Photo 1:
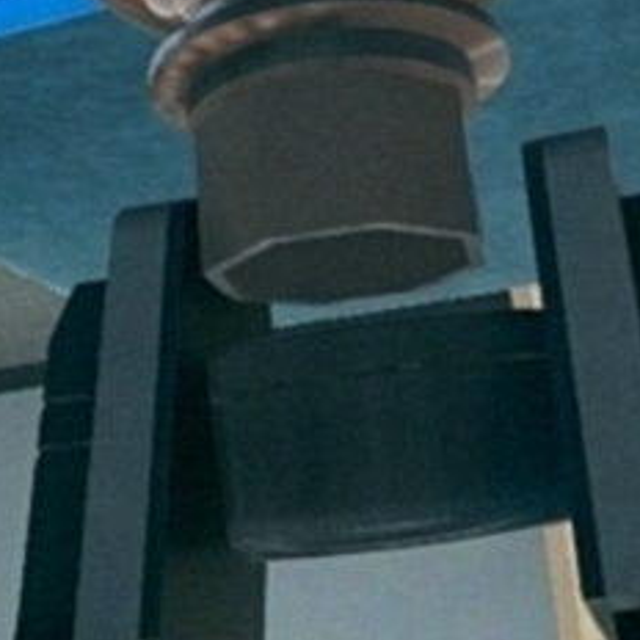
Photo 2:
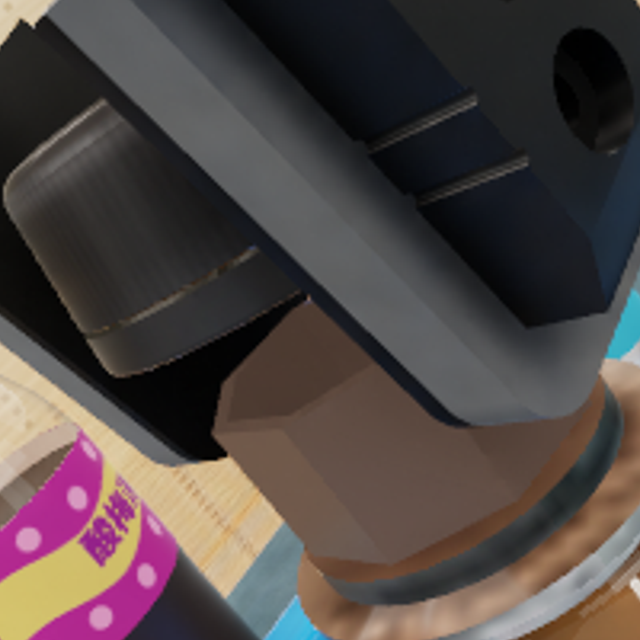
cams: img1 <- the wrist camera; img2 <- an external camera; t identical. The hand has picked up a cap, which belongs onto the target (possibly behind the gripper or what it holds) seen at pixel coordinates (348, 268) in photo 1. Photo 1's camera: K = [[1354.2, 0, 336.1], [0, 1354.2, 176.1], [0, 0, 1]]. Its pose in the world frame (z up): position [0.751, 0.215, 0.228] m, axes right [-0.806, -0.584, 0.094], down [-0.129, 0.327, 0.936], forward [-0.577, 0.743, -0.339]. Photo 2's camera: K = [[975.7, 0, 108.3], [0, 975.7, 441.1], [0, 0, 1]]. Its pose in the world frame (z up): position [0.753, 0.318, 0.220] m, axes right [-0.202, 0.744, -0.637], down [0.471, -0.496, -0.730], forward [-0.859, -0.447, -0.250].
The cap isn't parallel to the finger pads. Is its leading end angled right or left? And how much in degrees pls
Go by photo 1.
0°
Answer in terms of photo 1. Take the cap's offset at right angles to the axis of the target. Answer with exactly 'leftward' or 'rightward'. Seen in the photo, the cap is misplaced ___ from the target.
rightward
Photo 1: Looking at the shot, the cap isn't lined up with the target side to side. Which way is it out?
Right
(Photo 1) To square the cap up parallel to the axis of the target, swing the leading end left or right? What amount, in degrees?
1° right
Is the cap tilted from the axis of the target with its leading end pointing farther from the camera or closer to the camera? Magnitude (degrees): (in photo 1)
7° closer
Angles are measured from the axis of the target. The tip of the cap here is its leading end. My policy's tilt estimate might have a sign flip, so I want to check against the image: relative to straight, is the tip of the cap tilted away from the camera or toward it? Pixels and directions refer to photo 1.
The tip is tilted toward the camera.
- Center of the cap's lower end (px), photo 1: (385, 337)
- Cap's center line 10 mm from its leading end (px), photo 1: (401, 459)
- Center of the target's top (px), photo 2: (339, 327)
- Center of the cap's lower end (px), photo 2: (275, 266)
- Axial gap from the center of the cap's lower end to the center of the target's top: 6 mm
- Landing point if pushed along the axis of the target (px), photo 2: (322, 328)
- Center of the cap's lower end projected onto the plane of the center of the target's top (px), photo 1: (378, 266)
